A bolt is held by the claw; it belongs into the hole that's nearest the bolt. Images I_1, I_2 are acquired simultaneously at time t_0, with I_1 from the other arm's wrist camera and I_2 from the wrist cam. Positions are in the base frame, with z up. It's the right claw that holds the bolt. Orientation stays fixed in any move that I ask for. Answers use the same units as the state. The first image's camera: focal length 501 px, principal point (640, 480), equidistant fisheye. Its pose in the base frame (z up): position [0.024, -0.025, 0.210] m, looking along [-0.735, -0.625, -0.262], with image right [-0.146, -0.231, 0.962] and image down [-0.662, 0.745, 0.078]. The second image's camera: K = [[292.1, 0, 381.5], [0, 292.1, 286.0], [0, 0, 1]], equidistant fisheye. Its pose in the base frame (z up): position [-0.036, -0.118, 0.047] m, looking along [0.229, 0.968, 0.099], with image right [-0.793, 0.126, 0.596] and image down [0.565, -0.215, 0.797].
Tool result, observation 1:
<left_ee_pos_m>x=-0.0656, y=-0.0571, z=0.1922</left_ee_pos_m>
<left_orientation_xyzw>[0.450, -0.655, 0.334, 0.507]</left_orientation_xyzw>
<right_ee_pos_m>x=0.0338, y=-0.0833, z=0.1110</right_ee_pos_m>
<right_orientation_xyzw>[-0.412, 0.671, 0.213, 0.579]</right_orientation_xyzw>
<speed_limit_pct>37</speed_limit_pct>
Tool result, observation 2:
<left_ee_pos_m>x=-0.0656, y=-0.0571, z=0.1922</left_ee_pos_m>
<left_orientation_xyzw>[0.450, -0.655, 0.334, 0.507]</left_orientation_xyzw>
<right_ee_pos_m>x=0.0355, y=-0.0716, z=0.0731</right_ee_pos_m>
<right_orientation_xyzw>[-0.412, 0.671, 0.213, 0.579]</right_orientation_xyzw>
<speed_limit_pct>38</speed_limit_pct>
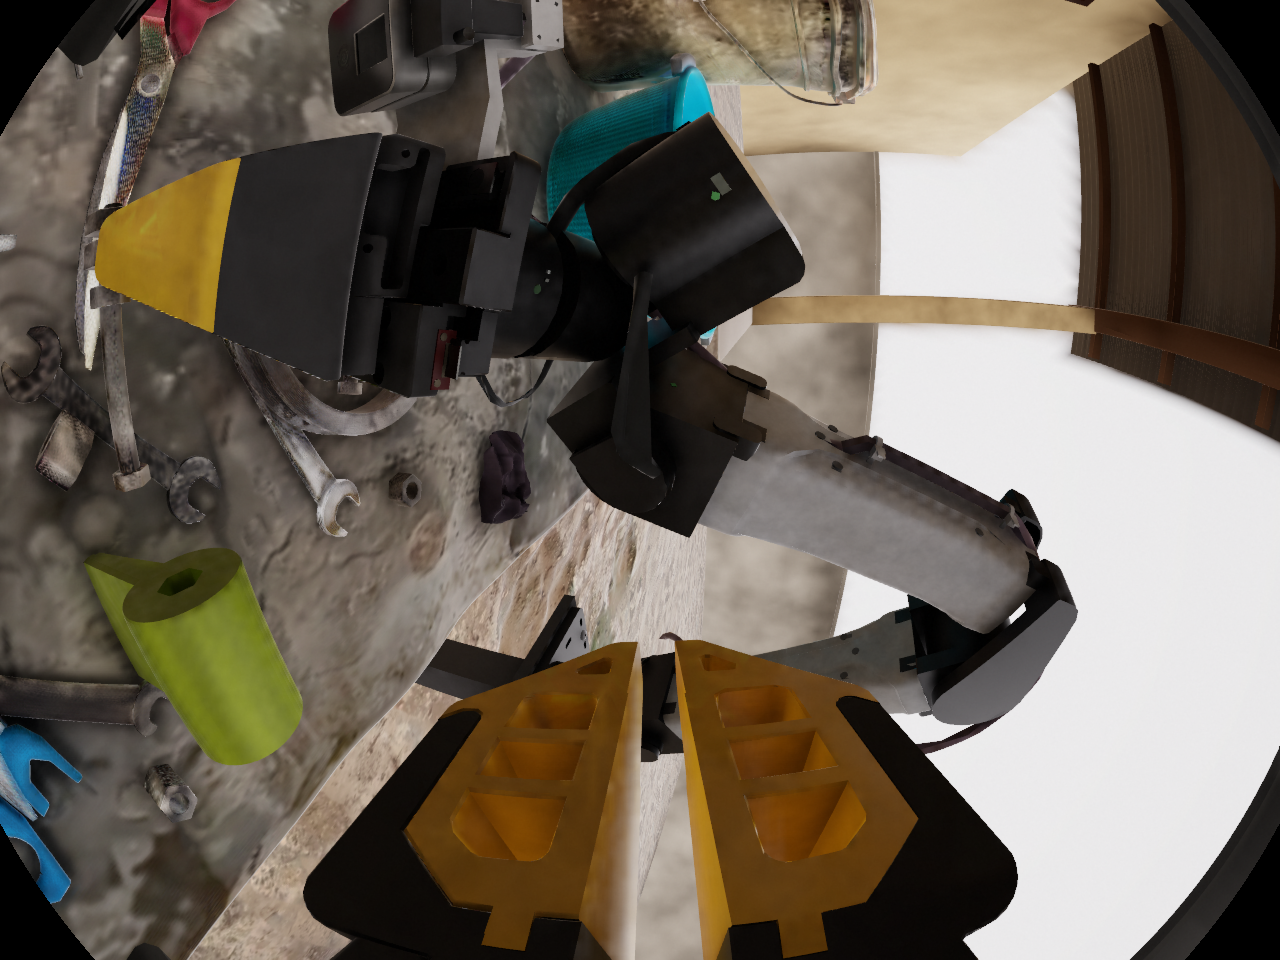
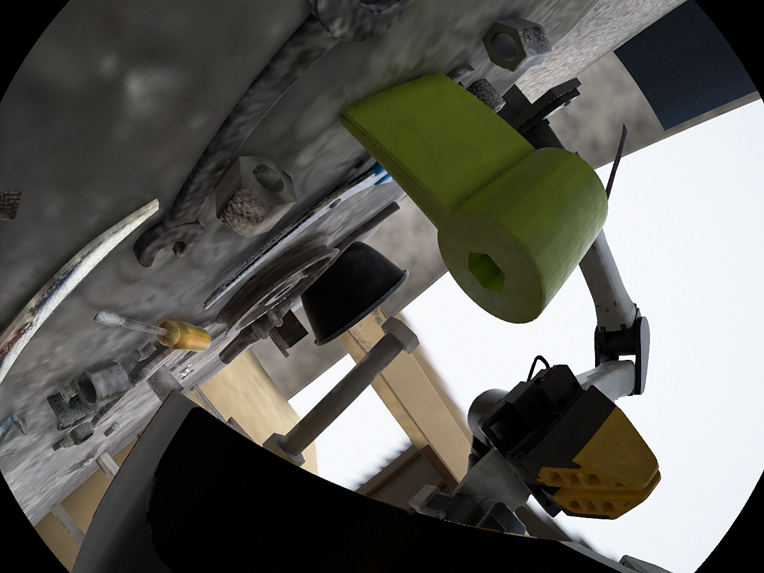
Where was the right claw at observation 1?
x=0.0338, y=-0.0833, z=0.1110

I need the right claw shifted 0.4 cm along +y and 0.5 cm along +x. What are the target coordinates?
x=0.0405, y=-0.0676, z=0.0731

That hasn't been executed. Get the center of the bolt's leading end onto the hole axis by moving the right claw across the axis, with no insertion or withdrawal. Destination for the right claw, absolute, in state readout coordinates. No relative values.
x=0.0341, y=-0.0743, z=0.0753
